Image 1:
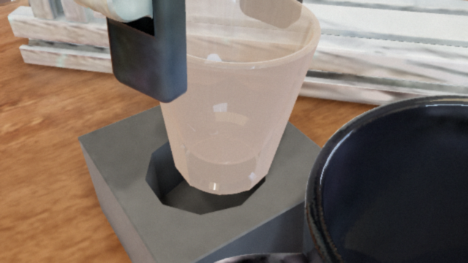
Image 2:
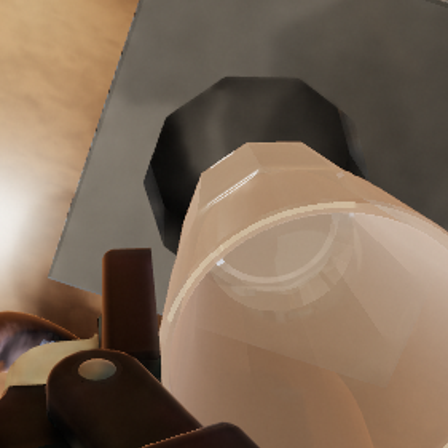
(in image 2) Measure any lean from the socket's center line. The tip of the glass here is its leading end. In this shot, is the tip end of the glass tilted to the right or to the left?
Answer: It's tilted to the left.
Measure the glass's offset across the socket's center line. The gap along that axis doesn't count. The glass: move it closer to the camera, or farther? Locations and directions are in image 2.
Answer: Closer
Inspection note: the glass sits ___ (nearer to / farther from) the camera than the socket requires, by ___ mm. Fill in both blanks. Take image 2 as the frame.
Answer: Farther from, 6.6 mm
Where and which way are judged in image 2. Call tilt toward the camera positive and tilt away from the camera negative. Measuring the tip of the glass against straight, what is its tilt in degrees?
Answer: +5°
